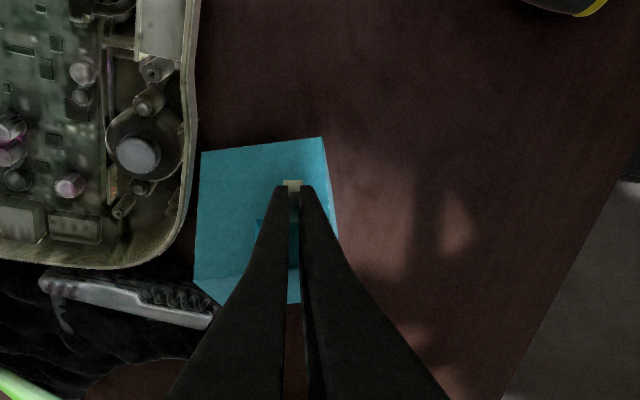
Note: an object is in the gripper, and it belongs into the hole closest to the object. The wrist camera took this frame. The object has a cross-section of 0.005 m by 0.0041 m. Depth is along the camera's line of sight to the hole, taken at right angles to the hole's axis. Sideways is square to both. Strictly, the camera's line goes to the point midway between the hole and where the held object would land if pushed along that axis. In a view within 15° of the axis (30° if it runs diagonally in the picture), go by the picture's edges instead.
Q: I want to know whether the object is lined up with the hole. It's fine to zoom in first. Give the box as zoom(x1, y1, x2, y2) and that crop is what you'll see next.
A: zoom(240, 160, 360, 280)
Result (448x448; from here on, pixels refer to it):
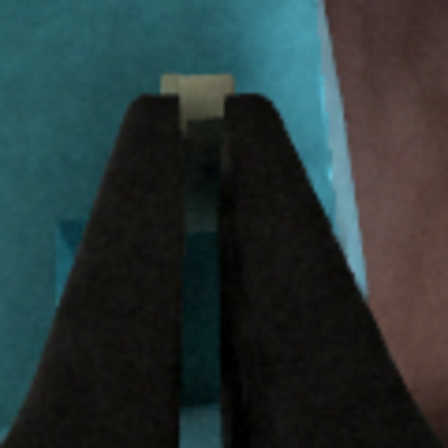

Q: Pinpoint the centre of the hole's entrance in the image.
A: [116, 264]

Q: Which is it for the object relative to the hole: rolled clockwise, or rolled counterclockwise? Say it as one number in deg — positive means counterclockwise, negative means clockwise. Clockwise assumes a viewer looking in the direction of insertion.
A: 2.6

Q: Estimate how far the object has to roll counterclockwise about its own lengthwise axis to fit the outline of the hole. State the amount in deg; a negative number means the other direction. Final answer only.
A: -2.6

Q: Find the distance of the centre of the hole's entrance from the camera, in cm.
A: 13.0 cm

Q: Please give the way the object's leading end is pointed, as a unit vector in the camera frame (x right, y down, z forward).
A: [-0.08, 0.50, 0.86]

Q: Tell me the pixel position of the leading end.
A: [194, 216]

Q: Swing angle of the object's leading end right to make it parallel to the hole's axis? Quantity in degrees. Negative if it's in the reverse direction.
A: 10.7

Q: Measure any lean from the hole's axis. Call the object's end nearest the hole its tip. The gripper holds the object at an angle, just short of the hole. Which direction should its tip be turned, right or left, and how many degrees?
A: Right, 10.7 degrees

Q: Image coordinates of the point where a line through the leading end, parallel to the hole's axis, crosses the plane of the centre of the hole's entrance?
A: [199, 229]

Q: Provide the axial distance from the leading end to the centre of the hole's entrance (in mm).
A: 2

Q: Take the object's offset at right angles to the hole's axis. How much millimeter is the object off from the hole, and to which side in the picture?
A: 7 mm to the right

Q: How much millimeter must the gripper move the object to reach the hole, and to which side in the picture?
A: 7 mm to the left
